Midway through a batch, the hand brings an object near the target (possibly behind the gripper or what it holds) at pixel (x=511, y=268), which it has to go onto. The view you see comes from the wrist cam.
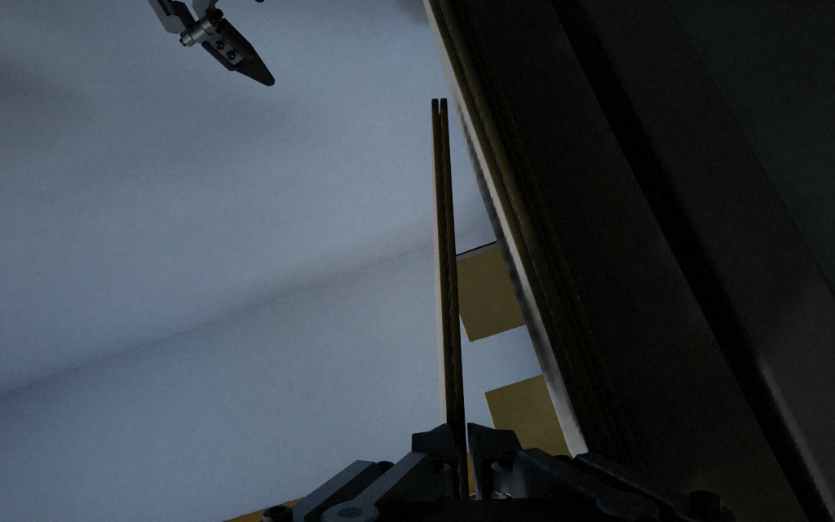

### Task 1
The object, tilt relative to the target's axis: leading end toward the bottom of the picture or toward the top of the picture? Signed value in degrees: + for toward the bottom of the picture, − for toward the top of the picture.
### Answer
16
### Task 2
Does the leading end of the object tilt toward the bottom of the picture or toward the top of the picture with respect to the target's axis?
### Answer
down
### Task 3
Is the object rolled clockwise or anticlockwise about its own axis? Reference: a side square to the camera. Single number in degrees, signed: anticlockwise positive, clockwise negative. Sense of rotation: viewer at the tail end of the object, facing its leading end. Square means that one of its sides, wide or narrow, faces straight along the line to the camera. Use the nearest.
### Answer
8
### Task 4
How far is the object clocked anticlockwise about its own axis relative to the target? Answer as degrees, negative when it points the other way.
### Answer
2
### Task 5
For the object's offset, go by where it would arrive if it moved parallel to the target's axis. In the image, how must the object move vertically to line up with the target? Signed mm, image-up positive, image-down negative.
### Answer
+31 mm
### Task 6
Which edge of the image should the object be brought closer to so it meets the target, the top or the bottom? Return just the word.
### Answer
top
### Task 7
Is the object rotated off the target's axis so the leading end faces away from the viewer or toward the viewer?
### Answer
away
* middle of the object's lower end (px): (452, 349)
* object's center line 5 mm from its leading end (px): (443, 350)
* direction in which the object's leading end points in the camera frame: [1.00, -0.04, -0.01]
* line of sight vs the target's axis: 89°
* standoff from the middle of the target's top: 43 mm
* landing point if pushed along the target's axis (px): (529, 324)
